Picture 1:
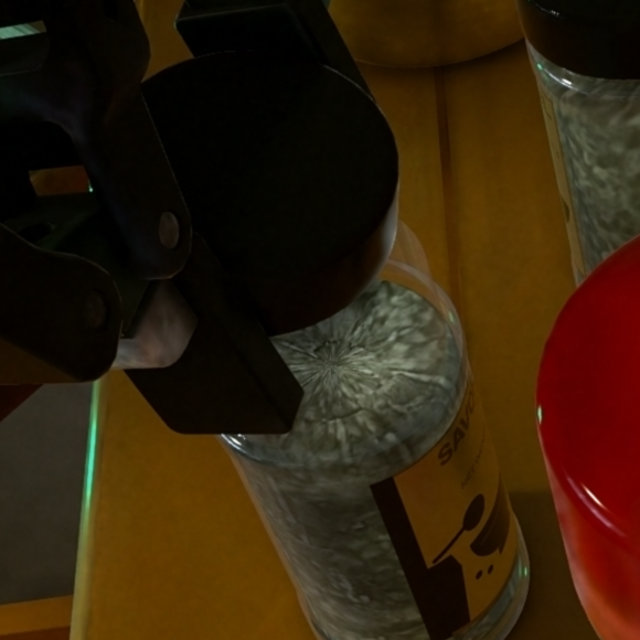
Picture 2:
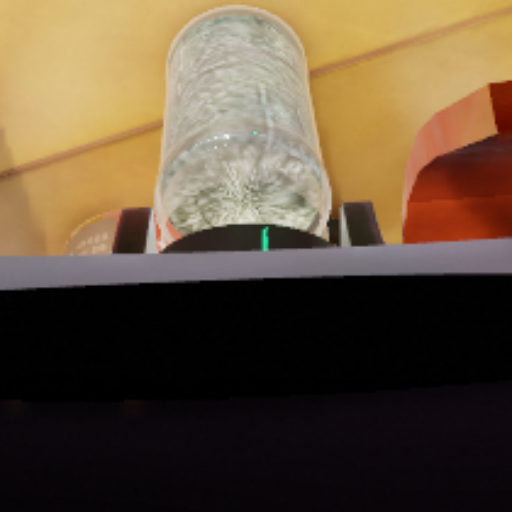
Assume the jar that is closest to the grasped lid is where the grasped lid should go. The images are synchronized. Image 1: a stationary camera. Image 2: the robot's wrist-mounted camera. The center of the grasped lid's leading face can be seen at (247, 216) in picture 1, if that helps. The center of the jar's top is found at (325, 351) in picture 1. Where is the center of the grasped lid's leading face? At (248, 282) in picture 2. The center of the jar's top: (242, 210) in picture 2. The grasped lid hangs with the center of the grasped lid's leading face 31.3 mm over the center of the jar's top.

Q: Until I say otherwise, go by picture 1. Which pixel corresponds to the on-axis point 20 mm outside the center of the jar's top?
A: (294, 270)
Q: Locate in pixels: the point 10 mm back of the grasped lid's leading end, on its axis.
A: (244, 173)
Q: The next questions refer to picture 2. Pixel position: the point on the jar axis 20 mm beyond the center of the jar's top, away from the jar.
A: (245, 264)
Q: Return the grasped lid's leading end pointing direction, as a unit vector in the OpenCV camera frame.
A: [-0.01, -0.75, 0.66]
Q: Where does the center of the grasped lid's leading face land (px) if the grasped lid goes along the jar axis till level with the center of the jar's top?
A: (244, 194)
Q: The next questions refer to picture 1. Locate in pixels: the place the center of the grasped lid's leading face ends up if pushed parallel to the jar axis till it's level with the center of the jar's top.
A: (299, 346)
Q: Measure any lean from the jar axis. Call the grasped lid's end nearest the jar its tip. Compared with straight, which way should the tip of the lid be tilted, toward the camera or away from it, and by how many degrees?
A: Toward the camera, 9.4°
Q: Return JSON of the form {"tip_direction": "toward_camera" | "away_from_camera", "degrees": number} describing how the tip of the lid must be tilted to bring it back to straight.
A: {"tip_direction": "toward_camera", "degrees": 9.4}
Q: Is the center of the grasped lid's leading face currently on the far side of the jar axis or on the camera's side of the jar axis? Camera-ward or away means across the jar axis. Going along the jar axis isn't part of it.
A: Far side
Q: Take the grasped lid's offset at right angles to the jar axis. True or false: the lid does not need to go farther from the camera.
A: True
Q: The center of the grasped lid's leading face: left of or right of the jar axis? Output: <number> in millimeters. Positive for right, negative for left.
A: -3.6
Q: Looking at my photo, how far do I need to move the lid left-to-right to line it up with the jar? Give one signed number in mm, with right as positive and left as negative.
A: +3.6 mm
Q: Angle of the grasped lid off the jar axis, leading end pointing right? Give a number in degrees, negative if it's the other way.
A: -11.6
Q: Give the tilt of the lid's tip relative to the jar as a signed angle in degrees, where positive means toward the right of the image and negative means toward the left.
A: -11.6°
